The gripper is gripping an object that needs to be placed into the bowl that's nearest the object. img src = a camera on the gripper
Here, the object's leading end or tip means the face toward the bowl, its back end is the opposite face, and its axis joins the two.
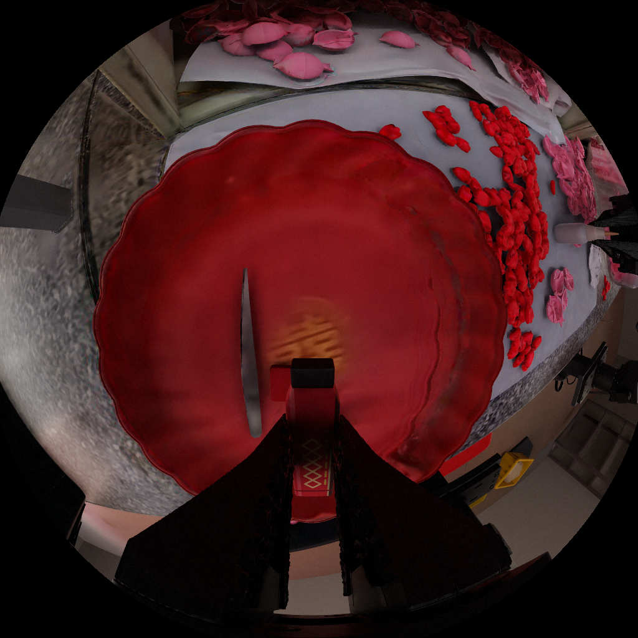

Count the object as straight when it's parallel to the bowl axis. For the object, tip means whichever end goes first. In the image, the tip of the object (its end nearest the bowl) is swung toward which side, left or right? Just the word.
right
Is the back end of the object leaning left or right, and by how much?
Left, 6°
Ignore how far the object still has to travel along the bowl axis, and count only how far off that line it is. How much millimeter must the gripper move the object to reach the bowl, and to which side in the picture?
5.0 mm to the right
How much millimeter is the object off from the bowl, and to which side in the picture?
5.0 mm to the left
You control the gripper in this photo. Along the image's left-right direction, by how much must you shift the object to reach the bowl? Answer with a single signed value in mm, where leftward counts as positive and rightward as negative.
-5.0 mm
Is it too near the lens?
No
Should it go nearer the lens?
Yes
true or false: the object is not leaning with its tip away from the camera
true
